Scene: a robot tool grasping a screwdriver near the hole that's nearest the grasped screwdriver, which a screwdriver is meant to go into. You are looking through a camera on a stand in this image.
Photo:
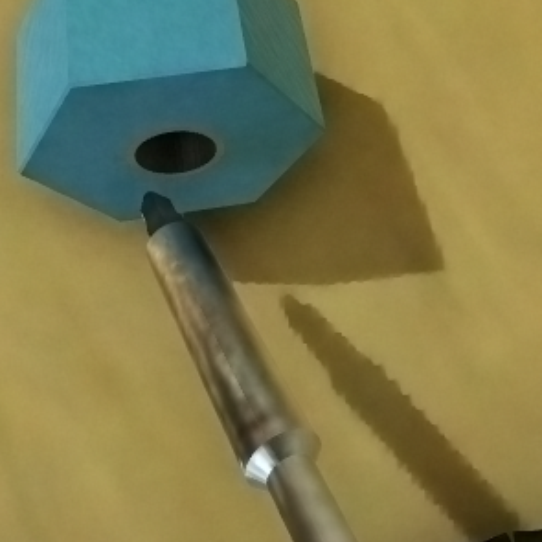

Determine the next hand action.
Swing the screwdriver's back end 12.5° left and 28.3° away from the camera, pivoting on its leading end. Move the screwdriver 5.1 mm right and 3.6 mm toward the camera. Then slide it straight in.
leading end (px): (149, 196)
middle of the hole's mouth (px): (176, 153)
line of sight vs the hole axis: 58.7°
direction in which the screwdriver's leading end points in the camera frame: [-0.44, -0.45, 0.78]
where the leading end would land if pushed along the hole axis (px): (146, 166)
